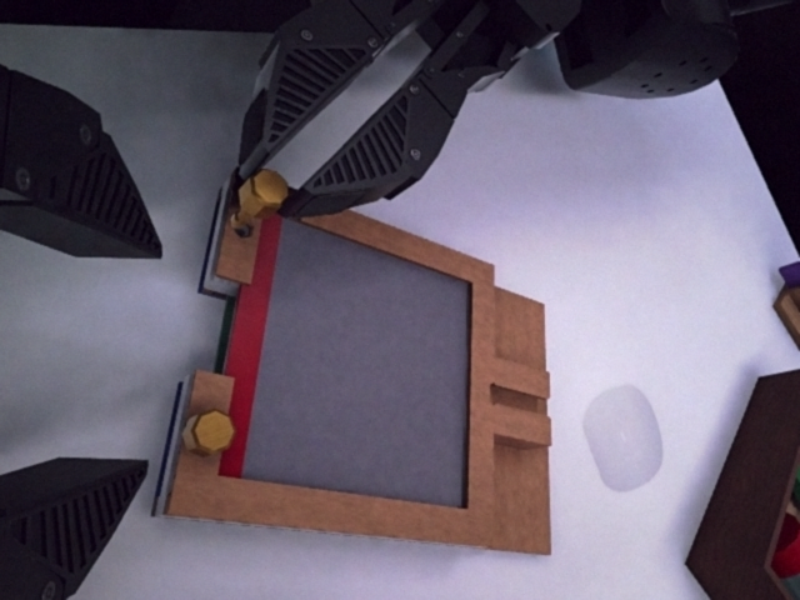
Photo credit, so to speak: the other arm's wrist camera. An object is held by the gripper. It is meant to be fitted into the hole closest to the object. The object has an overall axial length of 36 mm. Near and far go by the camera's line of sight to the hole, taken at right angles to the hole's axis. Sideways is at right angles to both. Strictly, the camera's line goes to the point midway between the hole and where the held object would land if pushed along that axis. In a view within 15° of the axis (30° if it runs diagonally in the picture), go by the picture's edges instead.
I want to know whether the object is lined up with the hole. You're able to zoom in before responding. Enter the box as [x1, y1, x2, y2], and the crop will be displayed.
[180, 150, 310, 280]
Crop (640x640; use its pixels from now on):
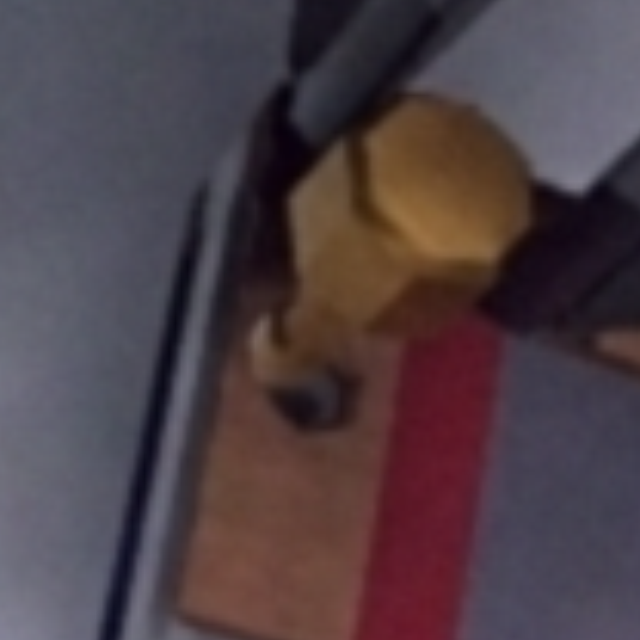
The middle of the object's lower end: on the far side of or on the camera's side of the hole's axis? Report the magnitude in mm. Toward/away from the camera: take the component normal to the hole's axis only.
camera's side, 5.7 mm
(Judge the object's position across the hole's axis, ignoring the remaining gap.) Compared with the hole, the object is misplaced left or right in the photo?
Left
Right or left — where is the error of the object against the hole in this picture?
Left
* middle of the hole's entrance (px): [310, 382]
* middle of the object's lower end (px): [268, 370]
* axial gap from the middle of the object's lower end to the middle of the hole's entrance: 6.5 mm
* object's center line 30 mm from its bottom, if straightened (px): [405, 215]
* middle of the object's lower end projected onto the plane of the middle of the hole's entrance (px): [242, 400]
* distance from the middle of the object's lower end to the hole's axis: 6.5 mm
